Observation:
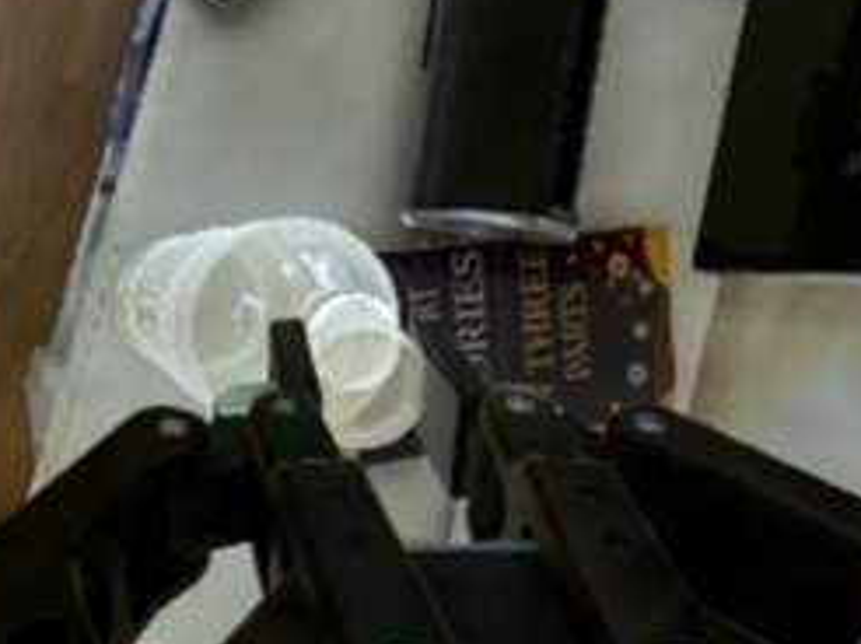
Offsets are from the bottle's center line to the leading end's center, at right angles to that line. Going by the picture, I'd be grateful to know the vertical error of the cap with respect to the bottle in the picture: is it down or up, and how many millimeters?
Down, 6.9 mm
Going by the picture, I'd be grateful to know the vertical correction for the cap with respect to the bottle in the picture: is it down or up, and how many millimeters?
Up, 6.9 mm
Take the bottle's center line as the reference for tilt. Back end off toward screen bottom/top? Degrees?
Toward screen bottom, 12°
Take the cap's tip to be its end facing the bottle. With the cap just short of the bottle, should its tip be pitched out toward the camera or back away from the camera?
Out toward the camera
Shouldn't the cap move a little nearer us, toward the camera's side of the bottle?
No
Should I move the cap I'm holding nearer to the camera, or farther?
I should move it farther.
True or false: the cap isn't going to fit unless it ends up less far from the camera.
False
